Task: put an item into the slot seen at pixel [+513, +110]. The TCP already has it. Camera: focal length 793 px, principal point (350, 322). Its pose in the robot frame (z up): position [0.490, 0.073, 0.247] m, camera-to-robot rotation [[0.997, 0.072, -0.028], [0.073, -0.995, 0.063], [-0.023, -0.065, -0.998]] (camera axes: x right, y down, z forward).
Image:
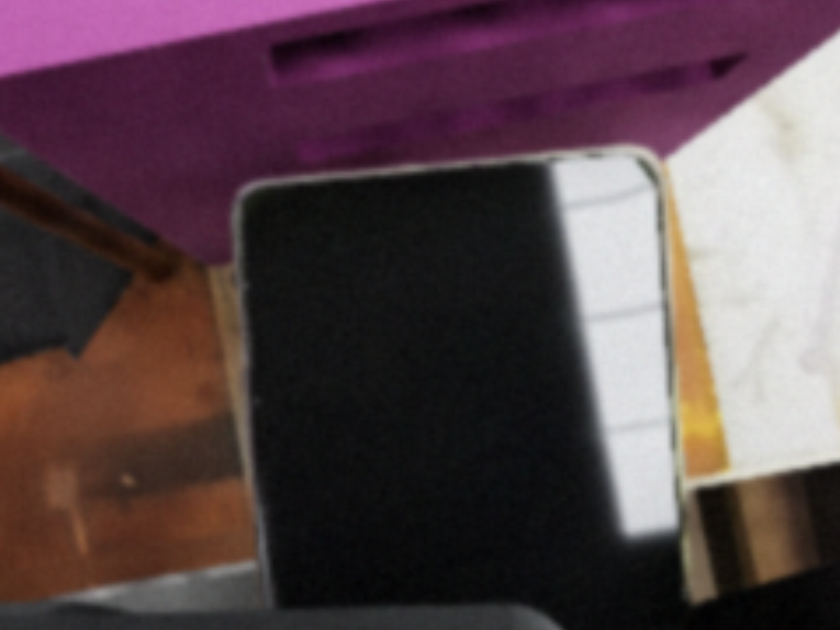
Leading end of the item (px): (436, 164)
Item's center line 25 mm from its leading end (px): (446, 304)
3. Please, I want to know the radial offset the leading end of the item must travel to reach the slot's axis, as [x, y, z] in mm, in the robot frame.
[13.9, 3.7, 4.7]
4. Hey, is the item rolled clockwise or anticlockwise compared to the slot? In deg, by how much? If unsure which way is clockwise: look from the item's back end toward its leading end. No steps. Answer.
7° anticlockwise
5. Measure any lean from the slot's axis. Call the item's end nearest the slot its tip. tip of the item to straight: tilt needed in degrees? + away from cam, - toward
+5°
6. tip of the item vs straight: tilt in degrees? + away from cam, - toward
-5°
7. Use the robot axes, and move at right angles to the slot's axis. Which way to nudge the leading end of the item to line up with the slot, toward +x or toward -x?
+x
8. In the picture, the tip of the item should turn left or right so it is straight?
left
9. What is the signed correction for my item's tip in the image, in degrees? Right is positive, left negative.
-7°
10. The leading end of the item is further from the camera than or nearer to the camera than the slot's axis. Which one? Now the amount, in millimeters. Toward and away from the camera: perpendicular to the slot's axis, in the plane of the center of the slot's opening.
1.9 mm further
